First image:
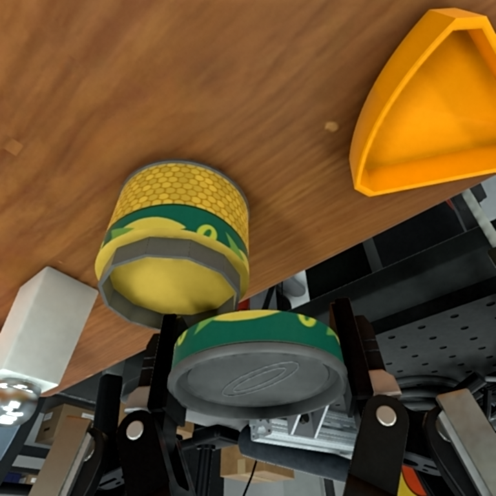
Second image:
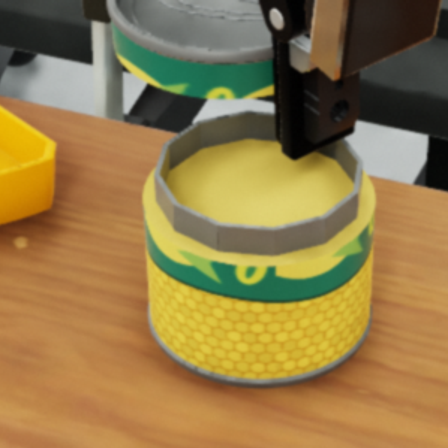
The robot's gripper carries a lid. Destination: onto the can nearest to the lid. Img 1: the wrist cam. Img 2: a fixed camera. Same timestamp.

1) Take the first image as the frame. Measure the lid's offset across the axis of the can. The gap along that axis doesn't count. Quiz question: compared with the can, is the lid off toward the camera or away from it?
Away from it
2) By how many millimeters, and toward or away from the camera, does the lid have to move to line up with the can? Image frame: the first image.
5.8 mm toward the camera.
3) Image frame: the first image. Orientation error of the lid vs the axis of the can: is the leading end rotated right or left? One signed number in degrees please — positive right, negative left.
0
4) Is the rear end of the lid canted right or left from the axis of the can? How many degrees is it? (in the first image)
0°
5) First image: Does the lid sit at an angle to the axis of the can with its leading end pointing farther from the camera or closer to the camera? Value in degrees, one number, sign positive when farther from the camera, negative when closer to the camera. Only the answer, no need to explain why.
1
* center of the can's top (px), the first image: [171, 299]
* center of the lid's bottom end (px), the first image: [257, 354]
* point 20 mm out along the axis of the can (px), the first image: [163, 346]
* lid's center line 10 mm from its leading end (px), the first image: [258, 380]
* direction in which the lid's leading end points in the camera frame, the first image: [-0.02, -0.73, 0.68]
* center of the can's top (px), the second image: [259, 167]
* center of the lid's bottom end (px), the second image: [229, 36]
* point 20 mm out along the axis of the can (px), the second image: [259, 103]
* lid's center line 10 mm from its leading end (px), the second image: [227, 4]
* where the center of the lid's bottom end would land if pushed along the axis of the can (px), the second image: [230, 97]
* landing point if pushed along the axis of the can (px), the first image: [255, 310]
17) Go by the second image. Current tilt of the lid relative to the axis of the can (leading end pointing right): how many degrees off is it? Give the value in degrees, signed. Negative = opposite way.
1
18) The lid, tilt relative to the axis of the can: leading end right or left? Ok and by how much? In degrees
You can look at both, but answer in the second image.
right, 1°
